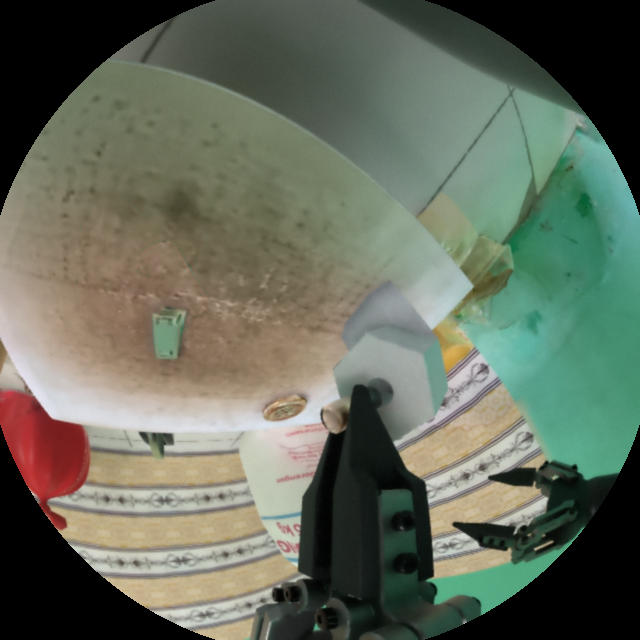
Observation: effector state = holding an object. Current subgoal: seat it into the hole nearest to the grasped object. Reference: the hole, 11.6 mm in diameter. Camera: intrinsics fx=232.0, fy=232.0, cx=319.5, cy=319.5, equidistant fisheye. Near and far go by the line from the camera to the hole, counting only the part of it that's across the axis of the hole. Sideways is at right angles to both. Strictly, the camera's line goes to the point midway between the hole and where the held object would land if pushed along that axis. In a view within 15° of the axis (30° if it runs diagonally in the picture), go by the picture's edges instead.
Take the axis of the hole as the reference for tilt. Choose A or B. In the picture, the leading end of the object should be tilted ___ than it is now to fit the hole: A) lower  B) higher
B

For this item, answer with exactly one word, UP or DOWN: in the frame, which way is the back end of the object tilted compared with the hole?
UP

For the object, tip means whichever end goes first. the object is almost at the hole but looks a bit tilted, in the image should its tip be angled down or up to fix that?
its tip should be angled up.

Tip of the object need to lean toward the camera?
No

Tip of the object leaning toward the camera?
Yes
